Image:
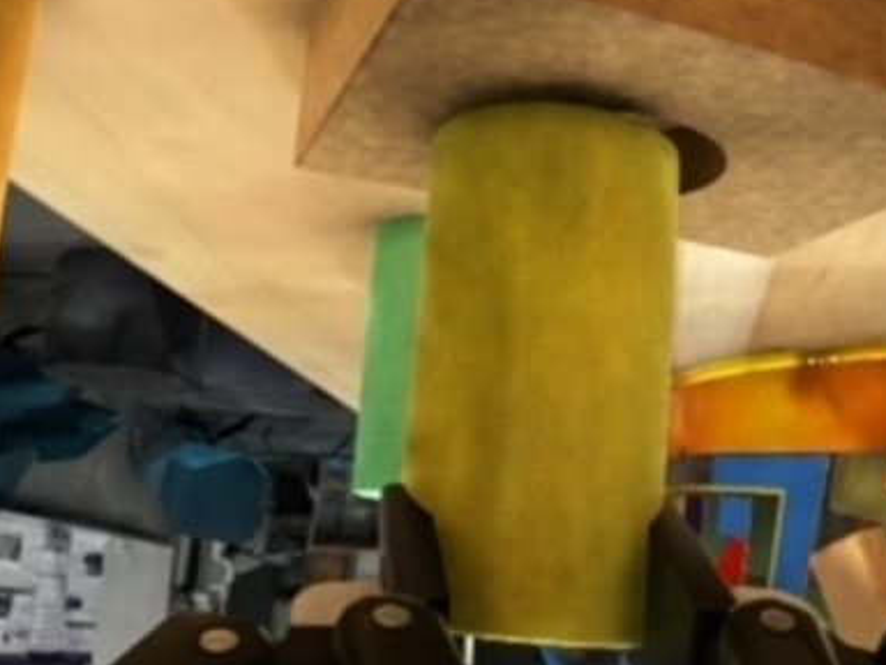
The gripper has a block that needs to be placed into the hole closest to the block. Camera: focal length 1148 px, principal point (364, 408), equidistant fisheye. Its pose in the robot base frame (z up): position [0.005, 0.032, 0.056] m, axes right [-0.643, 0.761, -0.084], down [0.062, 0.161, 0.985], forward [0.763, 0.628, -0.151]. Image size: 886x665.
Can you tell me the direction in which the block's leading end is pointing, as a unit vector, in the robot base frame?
[-0.03, 0.00, -1.00]
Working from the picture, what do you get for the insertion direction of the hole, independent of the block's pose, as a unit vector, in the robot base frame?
[0.00, 0.00, -1.00]
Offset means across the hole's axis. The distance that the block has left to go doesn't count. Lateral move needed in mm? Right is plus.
8.1 mm
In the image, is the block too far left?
Yes
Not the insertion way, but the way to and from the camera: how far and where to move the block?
10.3 mm farther from the camera
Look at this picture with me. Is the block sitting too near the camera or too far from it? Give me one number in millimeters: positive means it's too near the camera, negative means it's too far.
+10.3 mm
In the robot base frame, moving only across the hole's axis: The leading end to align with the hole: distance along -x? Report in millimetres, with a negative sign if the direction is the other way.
-0.4
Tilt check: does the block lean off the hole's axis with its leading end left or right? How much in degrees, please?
1.1 deg right
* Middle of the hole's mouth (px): (606, 160)
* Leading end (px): (556, 148)
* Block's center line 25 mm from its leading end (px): (546, 305)
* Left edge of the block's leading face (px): (433, 142)
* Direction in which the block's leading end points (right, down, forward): [0.10, -0.99, 0.13]
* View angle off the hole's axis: 68.3 deg
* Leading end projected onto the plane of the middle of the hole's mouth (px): (556, 134)
